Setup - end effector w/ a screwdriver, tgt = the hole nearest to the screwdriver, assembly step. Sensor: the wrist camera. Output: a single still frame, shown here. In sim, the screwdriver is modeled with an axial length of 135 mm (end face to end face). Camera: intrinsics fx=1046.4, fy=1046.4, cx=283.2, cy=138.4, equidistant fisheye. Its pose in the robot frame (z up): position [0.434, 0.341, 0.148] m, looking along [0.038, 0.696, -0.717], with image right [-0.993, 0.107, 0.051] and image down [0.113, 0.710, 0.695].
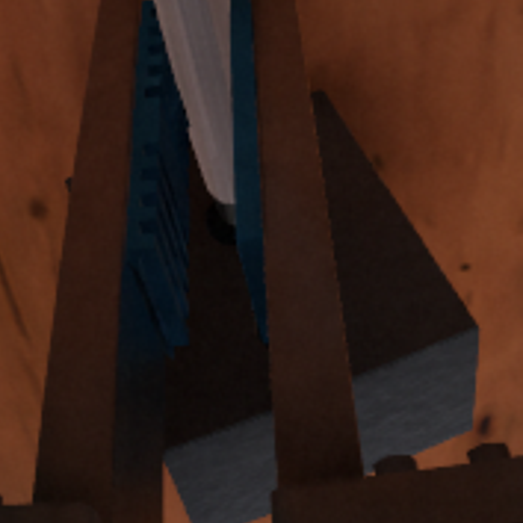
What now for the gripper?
Tilt the screwdriver's back end 5.5° to the far side, pivoting on its leading end. Then slide it straight in.
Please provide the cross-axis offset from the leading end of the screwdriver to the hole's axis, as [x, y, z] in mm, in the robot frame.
[0.6, 0.0, -0.4]
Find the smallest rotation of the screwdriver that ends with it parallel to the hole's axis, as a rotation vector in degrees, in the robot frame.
[6, 0, -1]
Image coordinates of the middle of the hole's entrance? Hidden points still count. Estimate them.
(242, 216)
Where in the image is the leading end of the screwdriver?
(243, 206)
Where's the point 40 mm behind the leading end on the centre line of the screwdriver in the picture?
(201, 38)
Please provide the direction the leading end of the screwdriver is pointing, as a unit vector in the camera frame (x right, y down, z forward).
[0.12, 0.64, 0.76]
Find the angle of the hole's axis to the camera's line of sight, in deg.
42.1°
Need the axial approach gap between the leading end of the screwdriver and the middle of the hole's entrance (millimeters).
2.8 mm
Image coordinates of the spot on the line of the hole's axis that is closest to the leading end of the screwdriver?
(240, 205)
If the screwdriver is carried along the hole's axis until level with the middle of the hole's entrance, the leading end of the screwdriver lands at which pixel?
(246, 217)
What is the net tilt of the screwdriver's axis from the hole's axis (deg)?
5.8°
